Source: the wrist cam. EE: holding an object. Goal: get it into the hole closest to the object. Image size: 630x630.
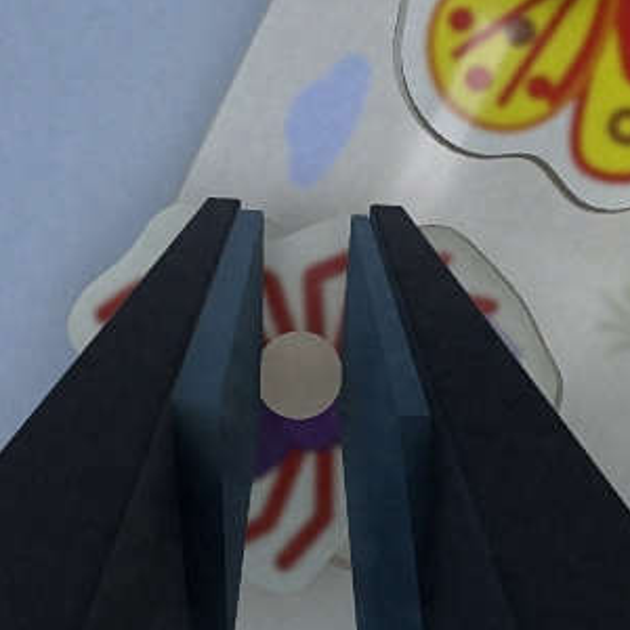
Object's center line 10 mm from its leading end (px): (282, 403)
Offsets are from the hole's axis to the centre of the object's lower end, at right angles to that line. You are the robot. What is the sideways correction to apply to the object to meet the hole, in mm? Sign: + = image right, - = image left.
+9.9 mm
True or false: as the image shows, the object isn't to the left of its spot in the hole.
False
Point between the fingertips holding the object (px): (301, 309)
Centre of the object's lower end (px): (284, 388)
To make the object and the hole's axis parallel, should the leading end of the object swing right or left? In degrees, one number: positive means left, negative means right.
-10
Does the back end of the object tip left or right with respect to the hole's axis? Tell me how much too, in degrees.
10° right
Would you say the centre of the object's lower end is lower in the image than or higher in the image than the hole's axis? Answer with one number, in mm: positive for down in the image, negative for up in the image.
-1.2
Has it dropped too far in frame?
No
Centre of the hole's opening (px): (350, 386)
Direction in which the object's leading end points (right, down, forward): [-0.03, -0.01, 1.00]
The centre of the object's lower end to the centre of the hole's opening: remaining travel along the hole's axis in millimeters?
Can't tell exactly from nearly end-on: about 0 to 10 mm. A look from the side would help.
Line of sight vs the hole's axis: 12°
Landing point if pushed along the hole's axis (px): (293, 378)
